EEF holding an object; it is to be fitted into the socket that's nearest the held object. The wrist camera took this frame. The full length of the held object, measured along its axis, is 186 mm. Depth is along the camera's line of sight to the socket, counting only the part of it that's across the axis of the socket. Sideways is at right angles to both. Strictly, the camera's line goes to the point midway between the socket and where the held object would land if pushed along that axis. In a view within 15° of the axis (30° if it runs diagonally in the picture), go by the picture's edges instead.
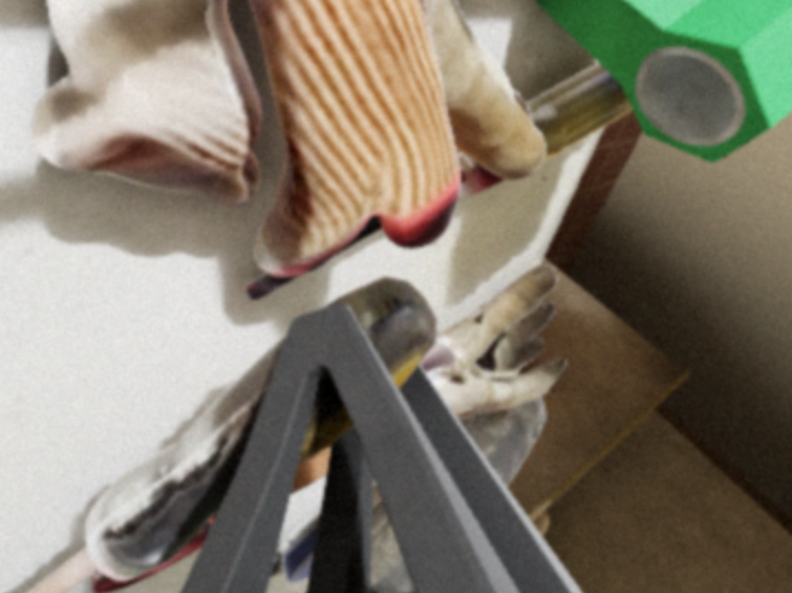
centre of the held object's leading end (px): (425, 297)
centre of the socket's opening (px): (684, 98)
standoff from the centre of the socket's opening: 100 mm
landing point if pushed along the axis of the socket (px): (683, 91)
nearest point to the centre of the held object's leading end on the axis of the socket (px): (428, 303)

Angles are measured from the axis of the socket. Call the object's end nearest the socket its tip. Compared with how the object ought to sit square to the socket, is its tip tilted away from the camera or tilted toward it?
Toward it

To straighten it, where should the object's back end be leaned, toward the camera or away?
It should be leaned toward the camera.

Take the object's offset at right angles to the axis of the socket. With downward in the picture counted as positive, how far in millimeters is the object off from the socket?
-2 mm
